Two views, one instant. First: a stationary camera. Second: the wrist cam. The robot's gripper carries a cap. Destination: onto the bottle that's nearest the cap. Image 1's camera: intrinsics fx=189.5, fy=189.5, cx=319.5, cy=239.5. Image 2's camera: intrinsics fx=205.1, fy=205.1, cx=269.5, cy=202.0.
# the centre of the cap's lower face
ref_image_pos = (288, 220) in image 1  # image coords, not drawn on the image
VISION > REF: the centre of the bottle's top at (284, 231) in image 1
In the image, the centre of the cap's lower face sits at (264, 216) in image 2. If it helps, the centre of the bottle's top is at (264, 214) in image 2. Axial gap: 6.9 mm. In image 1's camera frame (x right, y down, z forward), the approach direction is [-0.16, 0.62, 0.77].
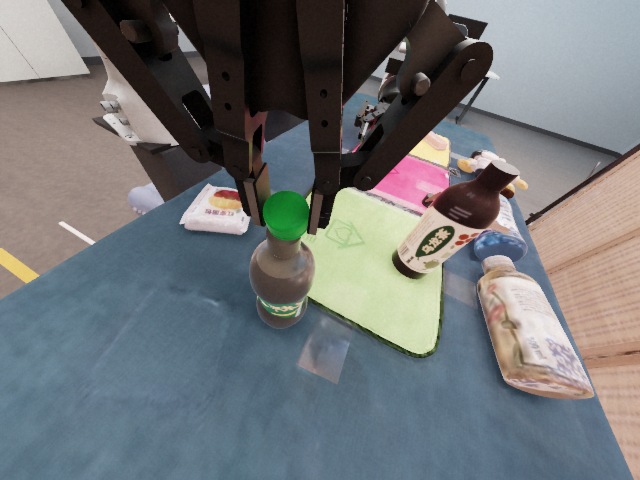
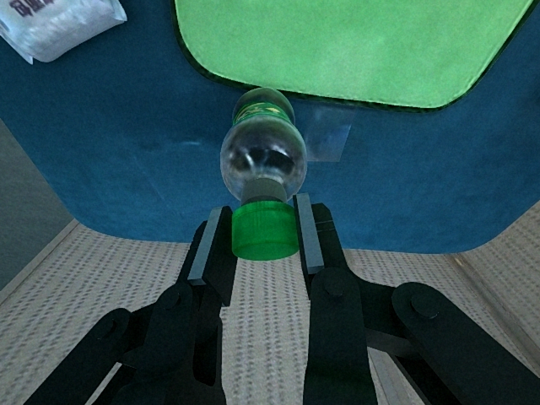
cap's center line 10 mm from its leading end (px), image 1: (287, 214)
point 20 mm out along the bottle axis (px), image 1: (284, 212)
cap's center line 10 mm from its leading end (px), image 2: (265, 236)
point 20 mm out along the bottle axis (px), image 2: (264, 245)
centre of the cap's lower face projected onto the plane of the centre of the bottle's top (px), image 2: (264, 206)
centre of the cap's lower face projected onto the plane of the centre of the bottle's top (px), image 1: (288, 227)

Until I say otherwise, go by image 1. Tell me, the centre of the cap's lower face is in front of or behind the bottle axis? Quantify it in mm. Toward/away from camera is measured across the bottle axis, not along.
5 mm behind

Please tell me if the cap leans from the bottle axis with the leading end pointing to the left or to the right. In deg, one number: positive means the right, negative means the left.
6.0

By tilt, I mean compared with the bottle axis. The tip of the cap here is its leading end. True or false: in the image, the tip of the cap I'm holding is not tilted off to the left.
True

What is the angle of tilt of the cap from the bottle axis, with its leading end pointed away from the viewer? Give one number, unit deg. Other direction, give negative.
19.7

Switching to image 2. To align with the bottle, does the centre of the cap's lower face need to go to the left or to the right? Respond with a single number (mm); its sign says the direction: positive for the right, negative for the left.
0

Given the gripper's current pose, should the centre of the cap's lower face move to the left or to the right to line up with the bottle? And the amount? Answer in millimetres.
0 mm

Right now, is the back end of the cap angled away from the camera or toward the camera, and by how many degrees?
Away from the camera, 20.3 degrees

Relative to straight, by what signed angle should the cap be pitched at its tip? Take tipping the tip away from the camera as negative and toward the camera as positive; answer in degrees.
-20.3°
